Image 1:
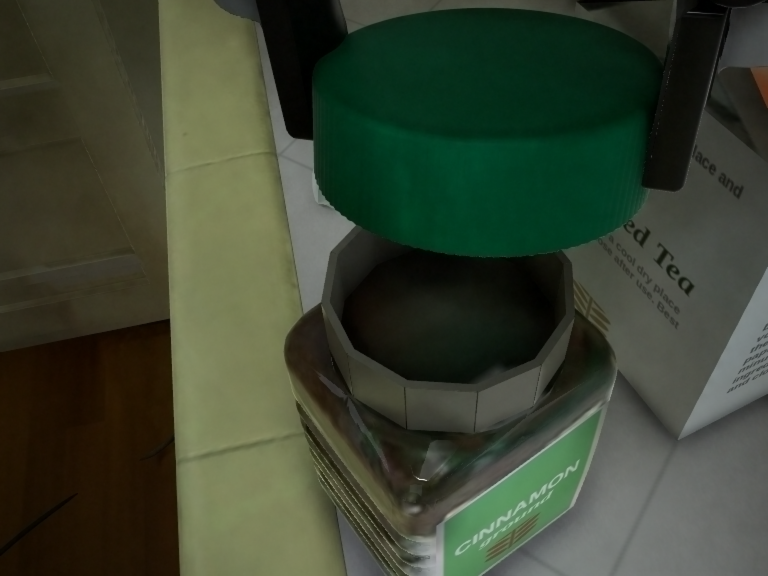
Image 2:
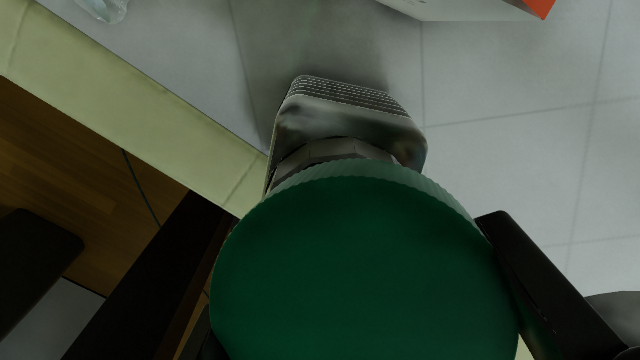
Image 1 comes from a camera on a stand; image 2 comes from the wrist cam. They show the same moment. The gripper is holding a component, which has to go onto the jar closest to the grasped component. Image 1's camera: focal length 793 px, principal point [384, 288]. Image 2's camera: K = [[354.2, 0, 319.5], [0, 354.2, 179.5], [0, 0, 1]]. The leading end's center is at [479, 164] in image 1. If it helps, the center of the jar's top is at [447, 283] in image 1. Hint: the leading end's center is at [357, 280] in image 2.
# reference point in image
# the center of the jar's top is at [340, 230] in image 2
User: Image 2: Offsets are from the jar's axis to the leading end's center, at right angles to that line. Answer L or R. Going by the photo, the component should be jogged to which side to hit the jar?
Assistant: L
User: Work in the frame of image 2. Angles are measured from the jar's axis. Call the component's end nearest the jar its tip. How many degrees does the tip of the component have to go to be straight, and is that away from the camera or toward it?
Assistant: 14°, toward the camera
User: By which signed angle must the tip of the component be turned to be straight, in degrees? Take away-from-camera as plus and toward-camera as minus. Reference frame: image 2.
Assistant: -14°
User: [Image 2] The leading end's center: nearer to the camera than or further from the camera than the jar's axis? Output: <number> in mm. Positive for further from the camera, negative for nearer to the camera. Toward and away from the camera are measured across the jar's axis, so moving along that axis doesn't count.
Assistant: -6
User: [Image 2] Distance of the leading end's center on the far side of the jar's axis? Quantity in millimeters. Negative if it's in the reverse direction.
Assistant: -6
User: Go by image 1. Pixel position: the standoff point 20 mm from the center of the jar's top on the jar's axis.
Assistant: [448, 226]
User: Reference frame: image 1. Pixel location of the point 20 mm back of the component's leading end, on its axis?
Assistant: [485, 69]
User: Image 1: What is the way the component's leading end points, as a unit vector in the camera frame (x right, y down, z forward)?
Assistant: [0.01, 0.80, 0.60]
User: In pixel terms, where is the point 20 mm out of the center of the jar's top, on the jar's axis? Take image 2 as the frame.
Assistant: [344, 264]
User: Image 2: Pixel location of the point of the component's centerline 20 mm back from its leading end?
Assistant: [353, 325]
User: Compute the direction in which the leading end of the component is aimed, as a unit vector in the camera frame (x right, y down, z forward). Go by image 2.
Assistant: [0.15, -0.20, 0.97]
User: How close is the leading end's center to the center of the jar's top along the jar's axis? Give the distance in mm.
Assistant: 35 mm
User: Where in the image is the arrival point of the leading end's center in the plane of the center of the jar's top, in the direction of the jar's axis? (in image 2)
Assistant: [347, 215]
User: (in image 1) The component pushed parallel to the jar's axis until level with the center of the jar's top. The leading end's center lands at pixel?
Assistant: [472, 272]
